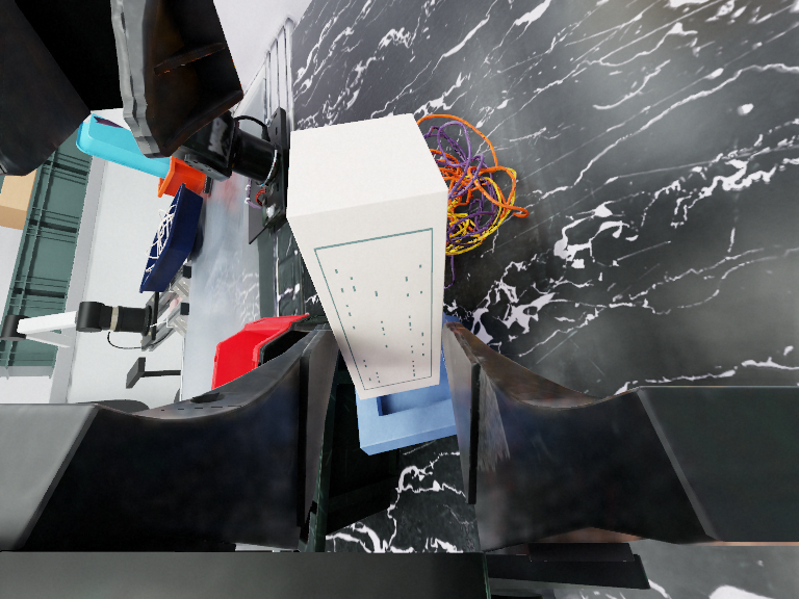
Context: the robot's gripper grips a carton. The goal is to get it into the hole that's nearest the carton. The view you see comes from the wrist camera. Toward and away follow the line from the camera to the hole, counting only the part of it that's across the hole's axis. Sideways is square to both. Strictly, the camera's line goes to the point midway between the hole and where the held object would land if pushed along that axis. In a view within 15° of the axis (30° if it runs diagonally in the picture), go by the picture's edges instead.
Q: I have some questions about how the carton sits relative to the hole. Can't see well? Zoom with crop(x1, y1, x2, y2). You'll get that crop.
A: crop(130, 110, 570, 550)
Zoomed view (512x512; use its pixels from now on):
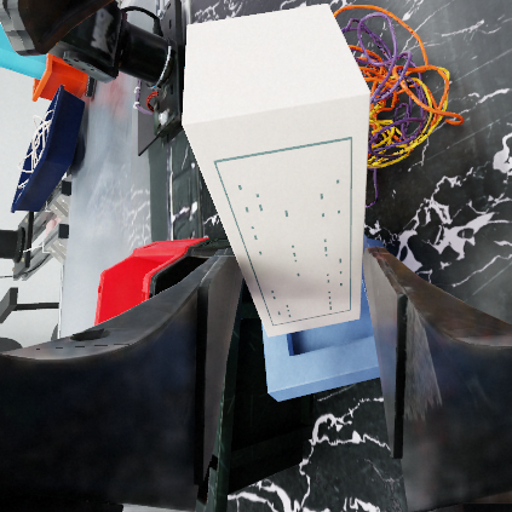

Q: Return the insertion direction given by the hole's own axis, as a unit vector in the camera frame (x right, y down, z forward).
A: [0.22, 0.60, 0.77]

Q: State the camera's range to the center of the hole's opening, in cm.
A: 22.2 cm

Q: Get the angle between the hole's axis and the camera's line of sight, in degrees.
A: 28

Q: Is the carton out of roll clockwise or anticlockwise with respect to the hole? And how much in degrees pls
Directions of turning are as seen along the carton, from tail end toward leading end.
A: 1° anticlockwise

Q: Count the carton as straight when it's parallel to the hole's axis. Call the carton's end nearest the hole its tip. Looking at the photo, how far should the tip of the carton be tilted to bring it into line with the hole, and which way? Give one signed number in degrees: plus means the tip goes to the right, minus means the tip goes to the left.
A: 8°

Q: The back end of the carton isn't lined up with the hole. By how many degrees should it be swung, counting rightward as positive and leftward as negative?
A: -8°

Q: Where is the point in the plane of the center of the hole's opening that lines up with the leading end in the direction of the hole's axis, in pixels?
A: (314, 301)

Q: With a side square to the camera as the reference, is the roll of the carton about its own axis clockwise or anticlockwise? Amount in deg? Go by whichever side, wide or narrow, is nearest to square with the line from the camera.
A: 1° anticlockwise

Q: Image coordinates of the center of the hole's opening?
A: (323, 300)

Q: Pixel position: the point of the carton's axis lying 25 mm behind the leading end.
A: (300, 255)

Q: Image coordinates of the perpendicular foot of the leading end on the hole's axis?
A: (315, 280)

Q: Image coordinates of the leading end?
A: (305, 282)

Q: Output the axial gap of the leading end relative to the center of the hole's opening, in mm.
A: 22.5

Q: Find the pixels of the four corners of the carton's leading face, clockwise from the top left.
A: (258, 250), (337, 236), (360, 319), (267, 337)
